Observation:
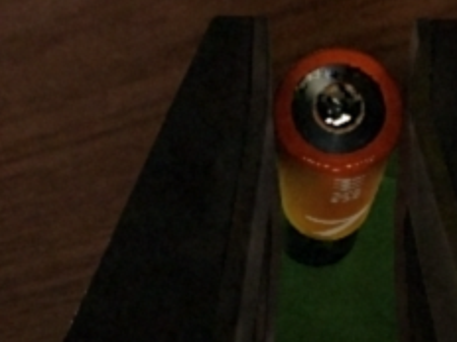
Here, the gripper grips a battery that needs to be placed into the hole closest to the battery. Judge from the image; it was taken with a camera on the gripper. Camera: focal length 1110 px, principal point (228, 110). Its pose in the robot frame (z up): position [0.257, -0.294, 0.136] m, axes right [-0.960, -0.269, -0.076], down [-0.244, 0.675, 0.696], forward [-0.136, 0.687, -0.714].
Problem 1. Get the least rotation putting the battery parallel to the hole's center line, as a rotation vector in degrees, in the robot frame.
[11, 4, 1]
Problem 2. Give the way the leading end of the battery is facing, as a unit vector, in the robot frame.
[-0.25, 0.81, -0.53]
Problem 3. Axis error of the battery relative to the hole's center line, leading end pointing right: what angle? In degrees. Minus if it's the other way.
-1
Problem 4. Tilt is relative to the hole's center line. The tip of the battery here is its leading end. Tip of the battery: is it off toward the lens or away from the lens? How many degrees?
Away from the lens, 12°
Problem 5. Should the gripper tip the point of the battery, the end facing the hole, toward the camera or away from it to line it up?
Toward the camera
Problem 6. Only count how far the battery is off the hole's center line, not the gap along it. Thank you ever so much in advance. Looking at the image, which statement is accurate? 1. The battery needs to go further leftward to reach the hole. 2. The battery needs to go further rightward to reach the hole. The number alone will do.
1
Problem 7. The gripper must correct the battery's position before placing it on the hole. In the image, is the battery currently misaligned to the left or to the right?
To the right
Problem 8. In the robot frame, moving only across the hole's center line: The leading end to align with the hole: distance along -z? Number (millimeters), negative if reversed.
2.7
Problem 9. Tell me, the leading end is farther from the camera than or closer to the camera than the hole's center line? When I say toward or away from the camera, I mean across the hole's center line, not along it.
closer
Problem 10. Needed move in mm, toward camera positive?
-2.8 mm
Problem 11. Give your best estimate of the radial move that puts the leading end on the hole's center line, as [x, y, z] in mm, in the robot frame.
[1.3, -0.6, -2.7]
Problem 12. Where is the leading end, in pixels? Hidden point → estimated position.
(325, 196)
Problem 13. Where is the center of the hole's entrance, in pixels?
(316, 226)
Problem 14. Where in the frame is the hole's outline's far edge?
(317, 187)
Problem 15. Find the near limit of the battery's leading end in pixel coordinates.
(324, 241)
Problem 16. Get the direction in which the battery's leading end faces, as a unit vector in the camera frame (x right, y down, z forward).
[0.06, 0.24, 0.97]
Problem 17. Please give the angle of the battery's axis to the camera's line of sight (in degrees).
9°
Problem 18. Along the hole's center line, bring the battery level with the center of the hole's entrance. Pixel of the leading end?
(323, 247)
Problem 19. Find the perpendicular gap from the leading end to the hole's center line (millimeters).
3.0 mm
